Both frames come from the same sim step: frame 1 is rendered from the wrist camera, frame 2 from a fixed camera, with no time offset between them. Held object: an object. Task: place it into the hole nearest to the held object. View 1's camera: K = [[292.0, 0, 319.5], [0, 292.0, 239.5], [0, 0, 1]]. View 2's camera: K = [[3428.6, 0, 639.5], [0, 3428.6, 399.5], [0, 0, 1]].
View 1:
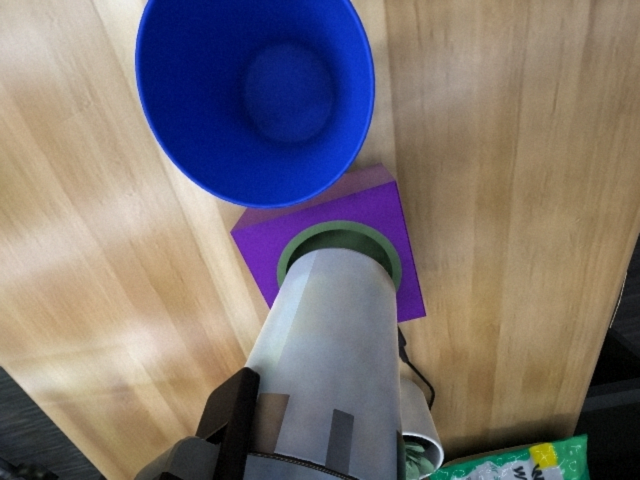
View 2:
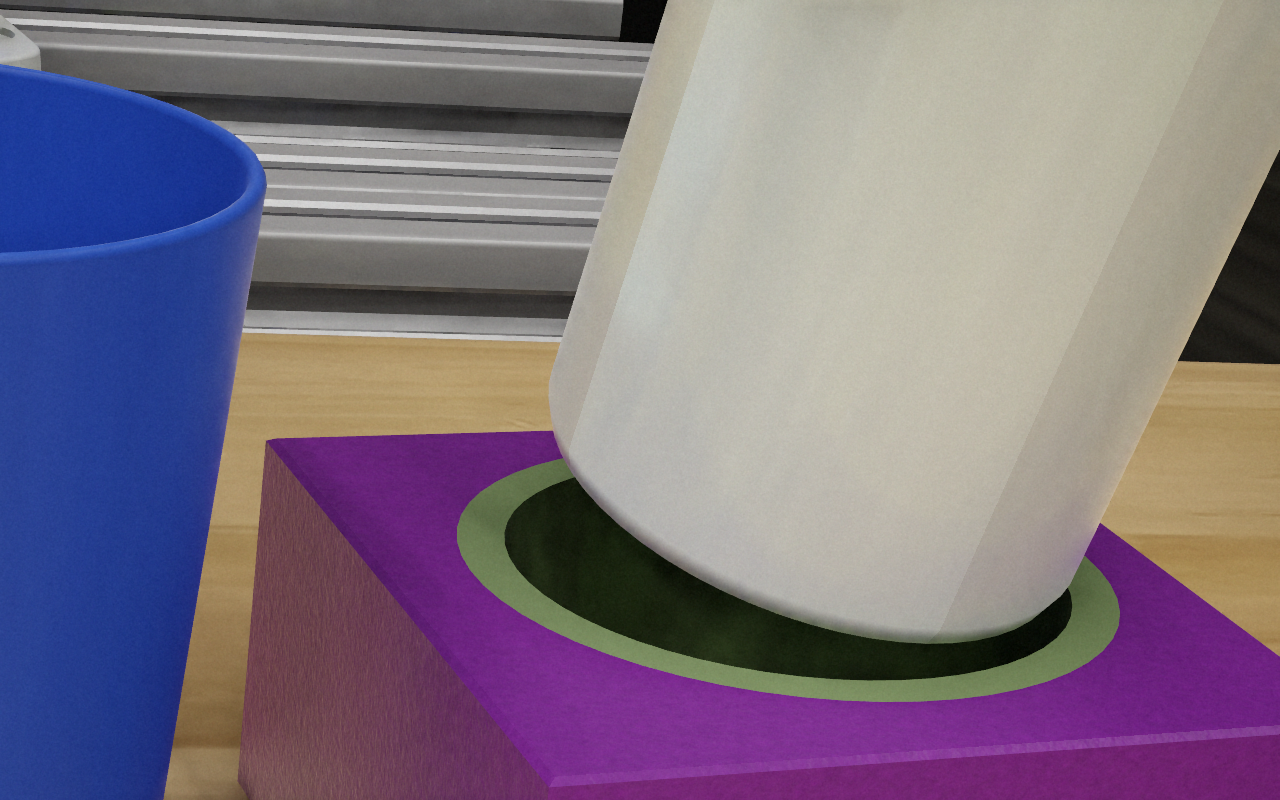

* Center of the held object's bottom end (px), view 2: (804, 490)
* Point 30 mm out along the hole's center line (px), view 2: (821, 320)
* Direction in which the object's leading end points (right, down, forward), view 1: [0.20, -0.59, 0.78]
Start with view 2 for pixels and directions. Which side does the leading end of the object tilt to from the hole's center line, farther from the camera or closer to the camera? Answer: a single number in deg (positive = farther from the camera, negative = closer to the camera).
9
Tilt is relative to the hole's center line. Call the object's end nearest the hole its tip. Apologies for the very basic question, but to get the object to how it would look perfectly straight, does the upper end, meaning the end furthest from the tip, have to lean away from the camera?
Yes
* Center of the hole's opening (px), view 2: (788, 563)
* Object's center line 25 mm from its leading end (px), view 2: (876, 309)
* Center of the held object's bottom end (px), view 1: (340, 287)
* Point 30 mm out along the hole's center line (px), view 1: (341, 309)
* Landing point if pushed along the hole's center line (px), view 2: (794, 562)
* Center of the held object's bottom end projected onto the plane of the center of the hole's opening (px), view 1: (339, 279)
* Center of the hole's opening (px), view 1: (338, 277)
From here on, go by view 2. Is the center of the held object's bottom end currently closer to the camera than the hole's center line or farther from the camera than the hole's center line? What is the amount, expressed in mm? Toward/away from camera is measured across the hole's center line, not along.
1 mm farther
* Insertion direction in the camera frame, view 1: [0.02, -0.44, 0.90]
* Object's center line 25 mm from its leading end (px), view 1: (333, 320)
